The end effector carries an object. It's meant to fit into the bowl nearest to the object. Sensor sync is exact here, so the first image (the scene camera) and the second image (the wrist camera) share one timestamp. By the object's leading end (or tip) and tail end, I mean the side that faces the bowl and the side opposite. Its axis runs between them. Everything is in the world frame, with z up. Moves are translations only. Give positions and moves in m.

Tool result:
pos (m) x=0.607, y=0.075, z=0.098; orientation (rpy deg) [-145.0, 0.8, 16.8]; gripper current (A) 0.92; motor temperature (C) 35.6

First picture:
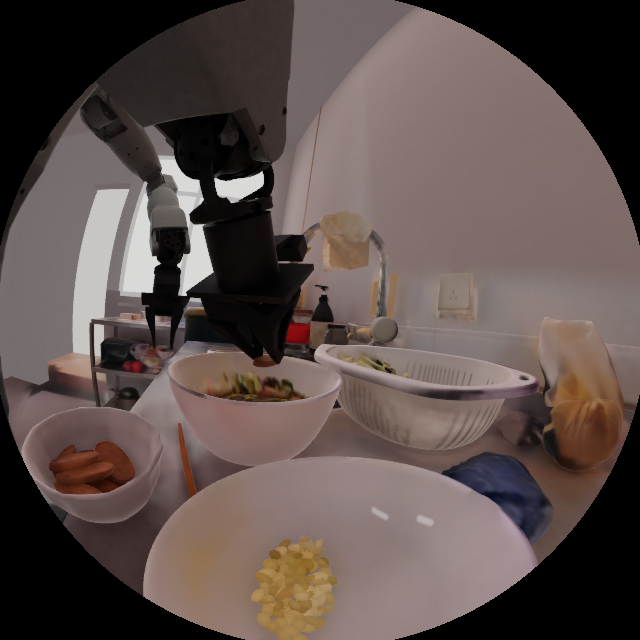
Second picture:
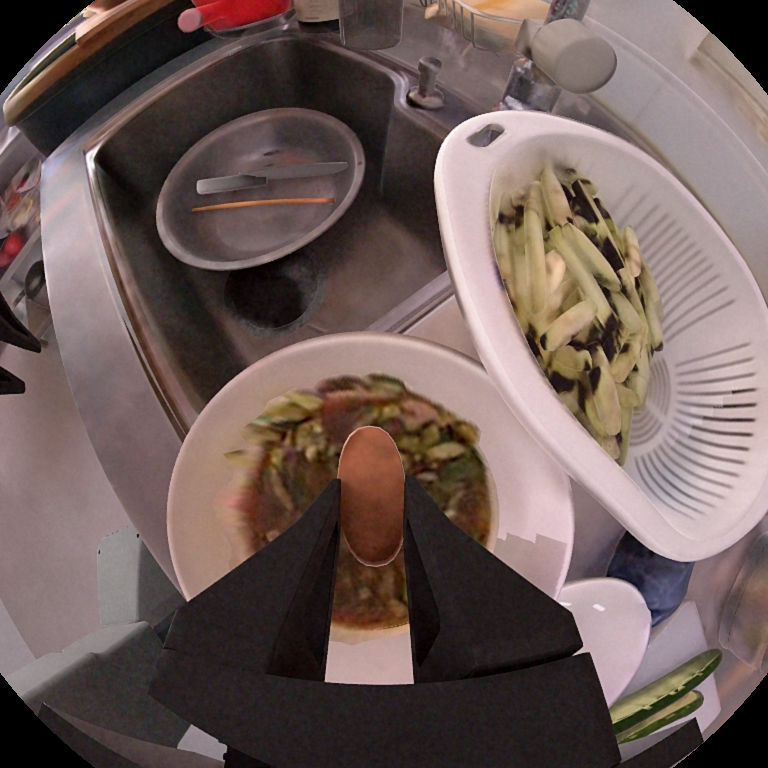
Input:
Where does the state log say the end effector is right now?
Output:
x=0.607, y=0.075, z=0.098
